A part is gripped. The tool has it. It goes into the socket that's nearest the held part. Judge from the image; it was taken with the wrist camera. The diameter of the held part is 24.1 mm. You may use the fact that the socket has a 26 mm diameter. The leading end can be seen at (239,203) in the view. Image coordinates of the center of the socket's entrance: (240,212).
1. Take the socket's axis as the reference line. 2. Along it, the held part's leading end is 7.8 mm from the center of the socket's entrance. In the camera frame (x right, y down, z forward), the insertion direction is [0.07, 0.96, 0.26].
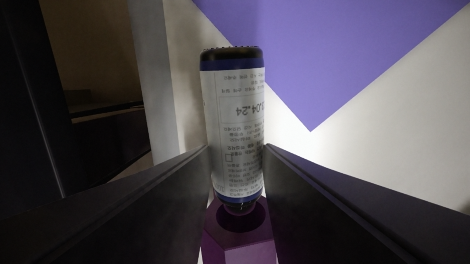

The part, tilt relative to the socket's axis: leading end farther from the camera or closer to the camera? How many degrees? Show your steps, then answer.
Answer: If it were straight, the part would be seen about 54° from end-on
It's seen about 47° from end-on
Its tail end leans 54 - 47 = 7° closer to the camera, so its leading end points farther from the camera
Answer: Farther, 7°
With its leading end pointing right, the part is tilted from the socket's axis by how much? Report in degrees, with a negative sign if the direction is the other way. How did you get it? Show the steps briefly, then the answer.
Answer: Leading end at (239,203)
50 mm back along its center line: (233,104)
If it were straight, that would be at (232,102)
The difference has a component of 1.2 px right
At about 2.41 px/mm, that's 1.2 / 2.41 = 0.5 mm
Its tail end leans asin(0.5 / 50) = 1° that way, so its leading end points left
Answer: -1
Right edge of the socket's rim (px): (265,211)
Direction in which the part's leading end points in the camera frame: [0.05, 0.93, 0.36]
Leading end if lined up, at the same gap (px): (239,200)
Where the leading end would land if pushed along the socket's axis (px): (240,216)
